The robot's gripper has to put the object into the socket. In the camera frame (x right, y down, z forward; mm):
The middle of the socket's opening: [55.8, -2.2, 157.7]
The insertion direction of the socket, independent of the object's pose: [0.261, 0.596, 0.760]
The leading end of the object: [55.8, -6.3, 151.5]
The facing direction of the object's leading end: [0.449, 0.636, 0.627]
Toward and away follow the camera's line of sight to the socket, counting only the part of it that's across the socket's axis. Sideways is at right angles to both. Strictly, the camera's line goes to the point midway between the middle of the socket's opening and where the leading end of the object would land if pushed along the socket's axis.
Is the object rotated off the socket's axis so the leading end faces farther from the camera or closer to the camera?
closer
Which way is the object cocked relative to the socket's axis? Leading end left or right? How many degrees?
right, 13°
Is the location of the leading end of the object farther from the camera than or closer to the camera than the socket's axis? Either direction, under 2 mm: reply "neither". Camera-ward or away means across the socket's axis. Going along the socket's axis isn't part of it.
neither
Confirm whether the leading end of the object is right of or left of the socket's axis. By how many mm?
right, 1.9 mm
